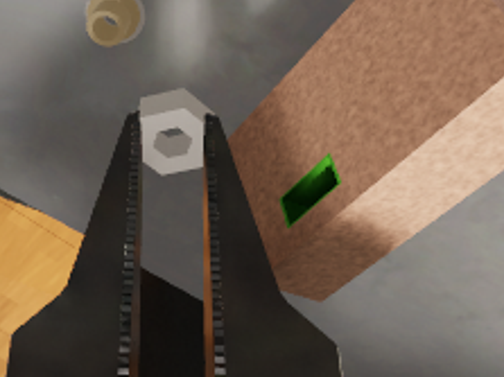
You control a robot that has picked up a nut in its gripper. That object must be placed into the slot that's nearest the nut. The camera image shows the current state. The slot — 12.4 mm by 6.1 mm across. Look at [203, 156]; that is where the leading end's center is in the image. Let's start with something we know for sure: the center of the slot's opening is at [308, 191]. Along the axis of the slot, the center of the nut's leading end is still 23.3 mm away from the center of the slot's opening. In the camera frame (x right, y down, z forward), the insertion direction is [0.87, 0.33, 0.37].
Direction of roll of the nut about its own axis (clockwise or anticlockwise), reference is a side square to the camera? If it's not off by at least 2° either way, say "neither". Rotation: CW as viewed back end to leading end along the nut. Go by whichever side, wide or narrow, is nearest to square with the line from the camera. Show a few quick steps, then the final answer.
Across its leading end, its midline runs from [190, 165] to [215, 146]
Square to the camera, that would run from [192, 169] to [213, 142]
So it's rolled about 29° clockwise
So: clockwise

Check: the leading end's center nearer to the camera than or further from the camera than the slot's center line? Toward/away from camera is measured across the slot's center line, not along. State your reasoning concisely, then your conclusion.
Leading end at [203, 156], slot at [308, 191]
Gap along the axis ≈ 23.3 mm
Pushed straight in, it lands at [319, 198]
Its miss has a component of 12.5 px nearer to the camera
Scale that way ≈ 3.94 px/mm
Offset = 12.5 / 3.94 = 3.2 mm
So: nearer

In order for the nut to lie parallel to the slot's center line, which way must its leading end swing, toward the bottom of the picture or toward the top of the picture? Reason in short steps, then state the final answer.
Leading end at [203, 156]
10 mm back along its center line: [155, 119]
If it were straight, that would be at [146, 135]
The difference has a component of 18.1 px toward the top of the picture
At about 6.8 px/mm, that's 18.1 / 6.8 = 2.7 mm
Its back end leans asin(2.7 / 10) = 16° that way, so its leading end points toward the bottom of the picture
So: up
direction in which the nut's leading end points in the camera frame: [0.74, 0.57, 0.36]
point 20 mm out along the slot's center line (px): [212, 155]
